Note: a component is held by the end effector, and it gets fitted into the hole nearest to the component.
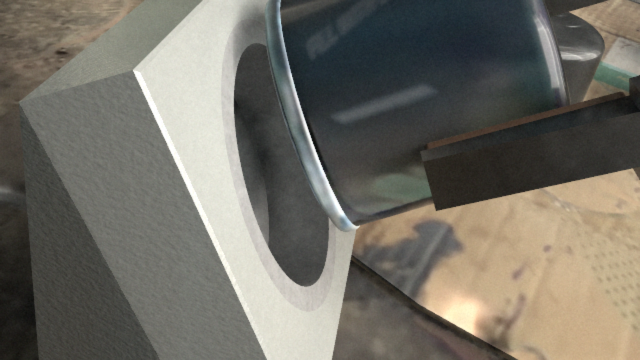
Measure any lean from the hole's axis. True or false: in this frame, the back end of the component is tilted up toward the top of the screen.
True
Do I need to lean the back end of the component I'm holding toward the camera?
Yes.
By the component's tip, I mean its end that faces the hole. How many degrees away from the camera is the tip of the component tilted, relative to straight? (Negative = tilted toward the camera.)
-6°
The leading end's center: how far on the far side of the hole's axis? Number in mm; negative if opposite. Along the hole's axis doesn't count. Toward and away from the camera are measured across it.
3
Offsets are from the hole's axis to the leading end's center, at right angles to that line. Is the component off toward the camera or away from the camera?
away from the camera
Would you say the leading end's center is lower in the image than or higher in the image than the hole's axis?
higher
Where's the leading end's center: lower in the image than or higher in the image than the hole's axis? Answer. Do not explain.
higher
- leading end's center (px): (306, 117)
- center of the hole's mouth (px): (287, 164)
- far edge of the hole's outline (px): (319, 153)
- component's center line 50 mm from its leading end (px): (481, 60)
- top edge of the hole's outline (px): (259, 43)
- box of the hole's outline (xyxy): [233, 44, 328, 286]
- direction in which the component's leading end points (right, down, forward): [-0.94, 0.29, 0.18]
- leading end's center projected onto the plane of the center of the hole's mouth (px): (282, 123)
